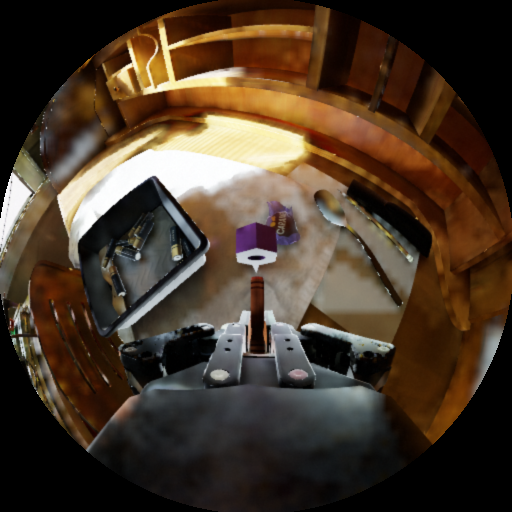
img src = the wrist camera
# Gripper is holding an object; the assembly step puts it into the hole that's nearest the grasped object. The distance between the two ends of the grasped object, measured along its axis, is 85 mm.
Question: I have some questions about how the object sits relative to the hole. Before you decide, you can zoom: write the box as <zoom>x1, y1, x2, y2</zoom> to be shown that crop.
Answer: <zoom>220, 230, 320, 330</zoom>
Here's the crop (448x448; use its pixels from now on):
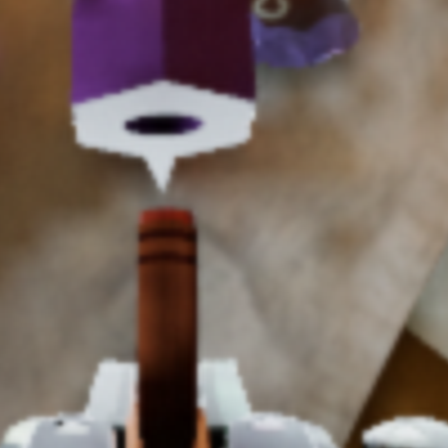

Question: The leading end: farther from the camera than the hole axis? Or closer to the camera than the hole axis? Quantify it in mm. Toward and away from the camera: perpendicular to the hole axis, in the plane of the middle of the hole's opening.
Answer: Can't tell exactly from this view: somewhere between 4.0 mm closer and 7.0 mm farther. I'd look again from closer, or from another side.

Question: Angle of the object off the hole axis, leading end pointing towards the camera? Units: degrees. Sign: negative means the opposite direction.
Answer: -4

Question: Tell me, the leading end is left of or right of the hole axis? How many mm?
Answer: right, 0.3 mm

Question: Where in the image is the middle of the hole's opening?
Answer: [163, 125]

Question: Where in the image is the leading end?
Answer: [167, 212]

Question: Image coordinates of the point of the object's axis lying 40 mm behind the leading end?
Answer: [167, 402]

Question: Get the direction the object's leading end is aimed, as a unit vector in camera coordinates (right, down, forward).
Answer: [0.00, -0.89, 0.46]

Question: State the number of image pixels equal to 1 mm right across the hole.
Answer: 4.6

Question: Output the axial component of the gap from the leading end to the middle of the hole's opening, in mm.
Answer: 18.9 mm

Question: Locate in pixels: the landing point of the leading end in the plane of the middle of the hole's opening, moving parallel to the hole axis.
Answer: [165, 130]
